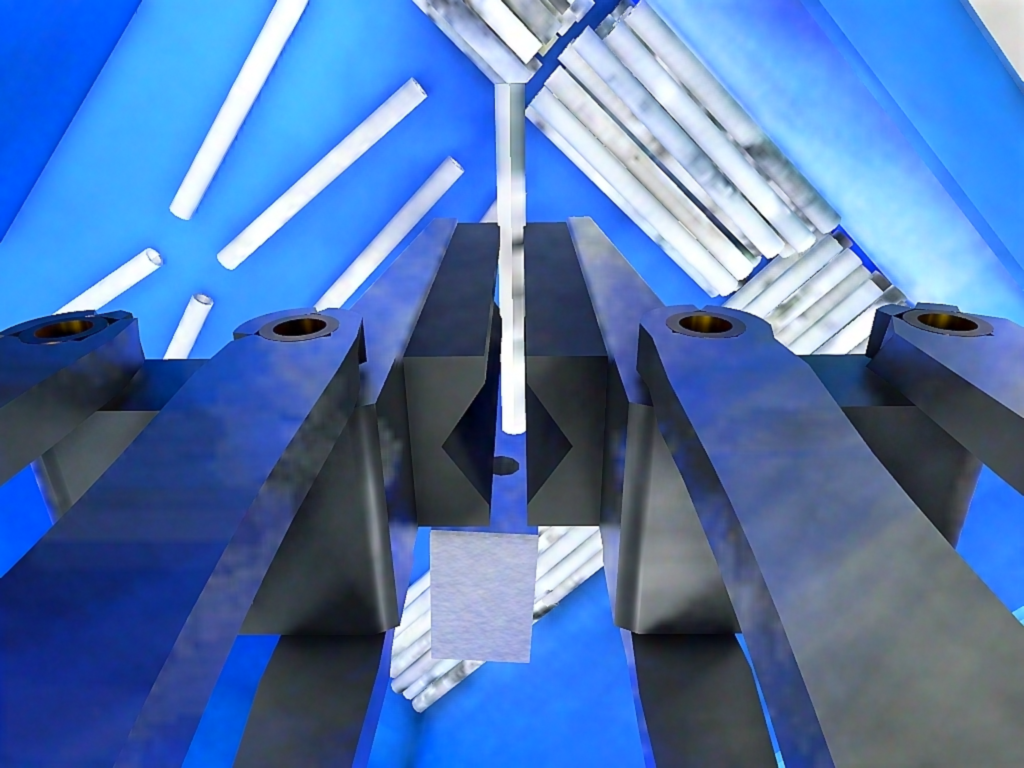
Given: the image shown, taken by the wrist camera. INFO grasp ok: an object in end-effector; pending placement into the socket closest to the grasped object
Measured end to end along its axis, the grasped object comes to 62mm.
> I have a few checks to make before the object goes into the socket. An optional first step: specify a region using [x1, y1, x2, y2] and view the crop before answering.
[380, 240, 660, 520]
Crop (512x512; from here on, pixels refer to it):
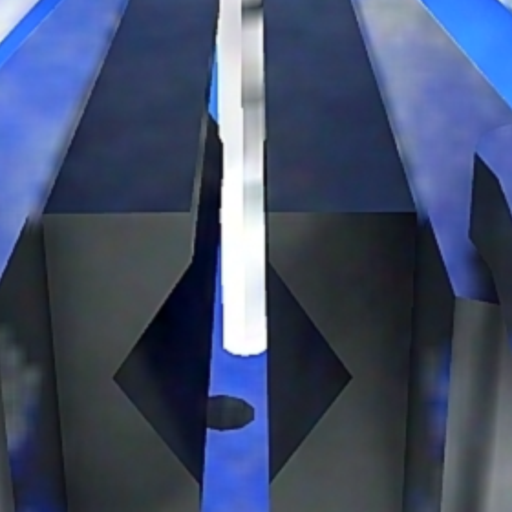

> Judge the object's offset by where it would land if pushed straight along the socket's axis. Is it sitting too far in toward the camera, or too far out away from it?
Too far out away from it

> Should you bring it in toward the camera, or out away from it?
In toward the camera

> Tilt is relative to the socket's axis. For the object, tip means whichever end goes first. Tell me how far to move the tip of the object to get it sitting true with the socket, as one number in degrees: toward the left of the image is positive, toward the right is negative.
3°

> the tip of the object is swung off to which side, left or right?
right
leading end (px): (246, 344)
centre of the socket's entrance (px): (222, 412)
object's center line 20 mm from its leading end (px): (243, 170)
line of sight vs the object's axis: 61°
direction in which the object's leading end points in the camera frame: [0.02, 0.90, 0.43]
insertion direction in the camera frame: [-0.04, 0.90, 0.44]
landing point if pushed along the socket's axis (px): (243, 401)
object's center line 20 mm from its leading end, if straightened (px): (255, 171)
